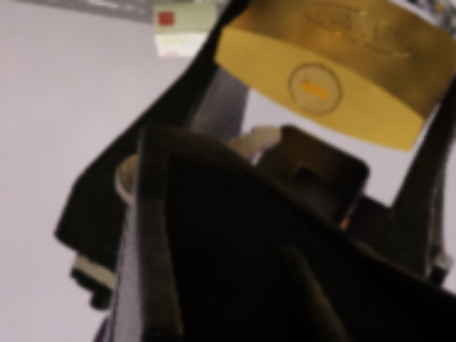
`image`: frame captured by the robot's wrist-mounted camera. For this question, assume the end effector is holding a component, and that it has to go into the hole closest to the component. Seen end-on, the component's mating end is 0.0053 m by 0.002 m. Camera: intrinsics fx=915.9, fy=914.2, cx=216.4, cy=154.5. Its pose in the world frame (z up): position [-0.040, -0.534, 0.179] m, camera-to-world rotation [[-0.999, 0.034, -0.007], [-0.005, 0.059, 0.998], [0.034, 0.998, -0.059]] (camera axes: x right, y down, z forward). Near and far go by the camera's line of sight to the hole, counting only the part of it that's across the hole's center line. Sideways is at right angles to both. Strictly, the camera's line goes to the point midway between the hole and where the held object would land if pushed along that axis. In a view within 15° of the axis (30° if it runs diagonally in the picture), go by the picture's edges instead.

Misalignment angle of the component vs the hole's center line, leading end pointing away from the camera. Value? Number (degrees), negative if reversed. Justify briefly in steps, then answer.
Leading end at [276, 131]
10 mm back along its center line: [249, 146]
If it were straight, that would be at [255, 154]
The difference has a component of 1.3 px towards the camera
At about 4.26 px/mm, that's 1.3 / 4.26 = 0.3 mm
Its tail end leans asin(0.3 / 10) = 2° that way, so its leading end points away from the camera
Final answer: +2

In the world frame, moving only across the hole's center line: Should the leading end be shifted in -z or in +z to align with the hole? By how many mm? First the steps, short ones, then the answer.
Move right ≈ 0.0 mm, along [-0.72, 0.01, 0.70]
Move away from the camera ≈ 1.6 mm, along [0.52, 0.68, 0.52]
z: 0.0 × 0.7 + 1.6 × 0.52 = 0.8 mm
Final answer: +z, 0.8 mm

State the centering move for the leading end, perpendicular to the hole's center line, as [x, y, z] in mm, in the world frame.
[0.8, 1.1, 0.9]

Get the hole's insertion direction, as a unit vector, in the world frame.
[-0.47, 0.74, -0.49]

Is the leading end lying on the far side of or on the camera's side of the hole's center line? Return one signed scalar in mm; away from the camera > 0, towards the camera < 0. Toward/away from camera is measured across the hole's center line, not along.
-1.6

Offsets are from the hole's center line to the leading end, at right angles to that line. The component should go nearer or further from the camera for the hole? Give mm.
Further, 1.6 mm.

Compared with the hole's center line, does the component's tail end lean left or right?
left

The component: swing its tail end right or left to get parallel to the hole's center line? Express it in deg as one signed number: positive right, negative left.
+11
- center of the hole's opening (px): [314, 89]
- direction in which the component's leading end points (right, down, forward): [0.56, -0.31, 0.77]
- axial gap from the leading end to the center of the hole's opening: 22.2 mm
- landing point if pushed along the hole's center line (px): [318, 84]
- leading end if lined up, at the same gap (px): [272, 136]
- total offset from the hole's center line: 1.6 mm
